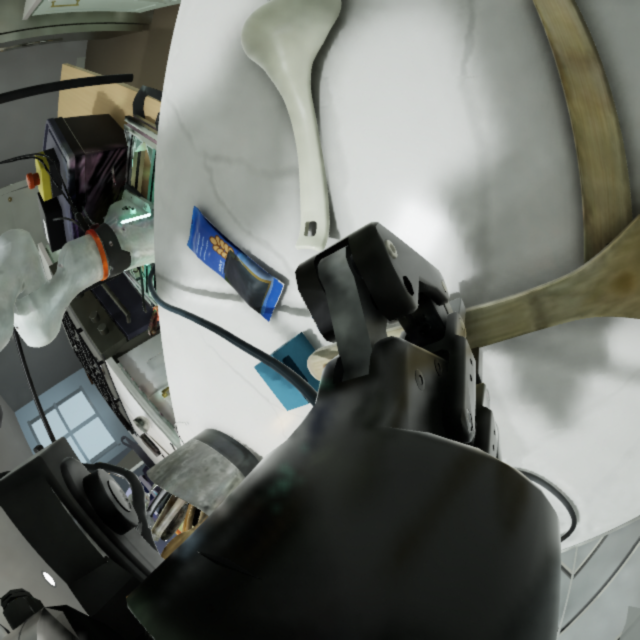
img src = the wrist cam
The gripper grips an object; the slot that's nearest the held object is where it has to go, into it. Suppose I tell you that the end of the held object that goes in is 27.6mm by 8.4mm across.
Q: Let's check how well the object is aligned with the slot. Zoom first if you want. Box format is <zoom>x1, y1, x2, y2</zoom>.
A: <zoom>230, 310, 330, 410</zoom>
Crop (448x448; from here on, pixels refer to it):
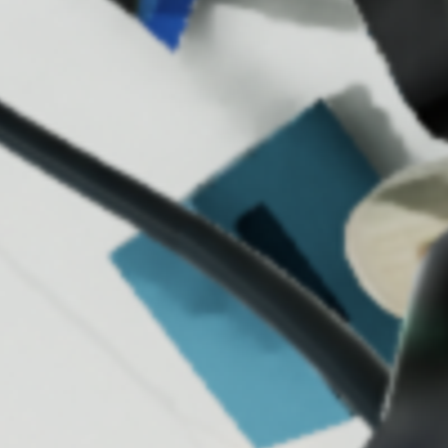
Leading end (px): [365, 263]
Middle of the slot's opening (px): [292, 273]
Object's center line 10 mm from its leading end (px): [406, 254]
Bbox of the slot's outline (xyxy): [229, 198, 352, 348]
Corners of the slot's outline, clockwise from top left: [229, 225], [261, 198], [352, 319], [322, 348]
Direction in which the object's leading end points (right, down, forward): [-0.71, 0.25, 0.66]
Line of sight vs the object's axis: 45°
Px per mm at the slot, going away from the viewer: 4.3
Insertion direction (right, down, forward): [-0.59, 0.40, 0.71]
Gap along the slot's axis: 24.4 mm
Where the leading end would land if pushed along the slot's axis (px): [290, 299]
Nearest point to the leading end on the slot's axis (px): [366, 234]
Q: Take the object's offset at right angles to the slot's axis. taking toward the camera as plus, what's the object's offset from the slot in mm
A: +3.0 mm
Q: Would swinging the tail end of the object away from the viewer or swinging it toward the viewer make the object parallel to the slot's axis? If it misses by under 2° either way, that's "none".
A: Toward
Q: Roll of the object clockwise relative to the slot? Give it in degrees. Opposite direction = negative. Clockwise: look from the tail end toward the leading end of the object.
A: 2
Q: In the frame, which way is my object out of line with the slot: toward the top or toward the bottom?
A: bottom
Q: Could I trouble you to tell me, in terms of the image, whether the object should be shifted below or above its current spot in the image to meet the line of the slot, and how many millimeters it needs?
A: Above, 4.3 mm
